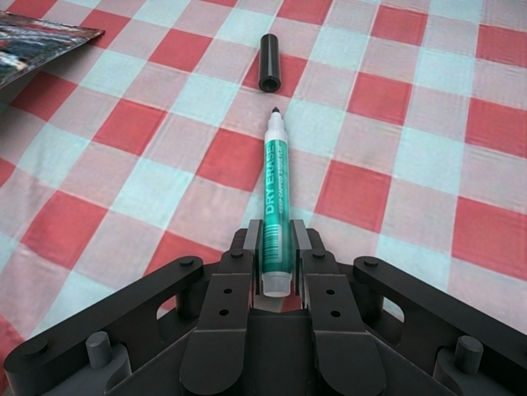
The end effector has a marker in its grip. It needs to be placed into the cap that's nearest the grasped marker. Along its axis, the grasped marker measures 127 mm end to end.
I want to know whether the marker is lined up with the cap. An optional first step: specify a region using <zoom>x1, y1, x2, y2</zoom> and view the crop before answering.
<zoom>230, 50, 330, 150</zoom>
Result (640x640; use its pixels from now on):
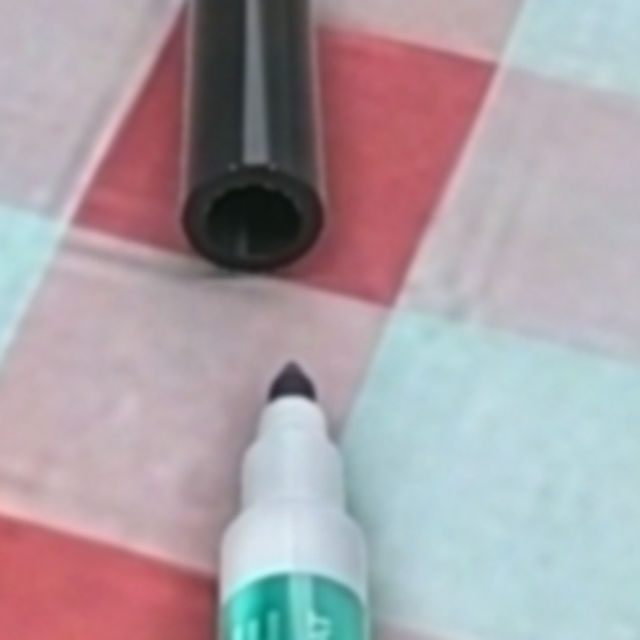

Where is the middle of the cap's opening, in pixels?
(253, 222)

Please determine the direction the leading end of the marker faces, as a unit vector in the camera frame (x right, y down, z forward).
[0.02, -0.86, 0.50]

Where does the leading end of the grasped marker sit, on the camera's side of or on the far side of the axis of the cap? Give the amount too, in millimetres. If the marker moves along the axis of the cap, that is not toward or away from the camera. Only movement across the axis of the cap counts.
2.2 mm to the far side

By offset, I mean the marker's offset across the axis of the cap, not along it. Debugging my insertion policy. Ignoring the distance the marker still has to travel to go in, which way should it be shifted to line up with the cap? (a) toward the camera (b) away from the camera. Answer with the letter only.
a

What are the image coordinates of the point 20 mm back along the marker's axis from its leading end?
(292, 500)

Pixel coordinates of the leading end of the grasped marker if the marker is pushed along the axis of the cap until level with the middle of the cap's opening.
(289, 236)

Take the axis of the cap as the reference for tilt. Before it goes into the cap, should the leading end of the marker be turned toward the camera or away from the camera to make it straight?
toward

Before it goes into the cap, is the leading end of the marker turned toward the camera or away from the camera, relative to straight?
away

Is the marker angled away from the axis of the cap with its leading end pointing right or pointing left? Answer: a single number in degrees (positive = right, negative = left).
0.5

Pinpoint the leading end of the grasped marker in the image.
(291, 365)

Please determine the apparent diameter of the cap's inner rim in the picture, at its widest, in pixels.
97

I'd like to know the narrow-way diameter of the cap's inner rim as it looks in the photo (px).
72

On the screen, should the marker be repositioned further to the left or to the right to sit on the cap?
It should be repositioned further to the left.

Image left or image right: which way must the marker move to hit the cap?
Image left

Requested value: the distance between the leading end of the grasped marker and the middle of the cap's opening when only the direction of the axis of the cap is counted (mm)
18.4
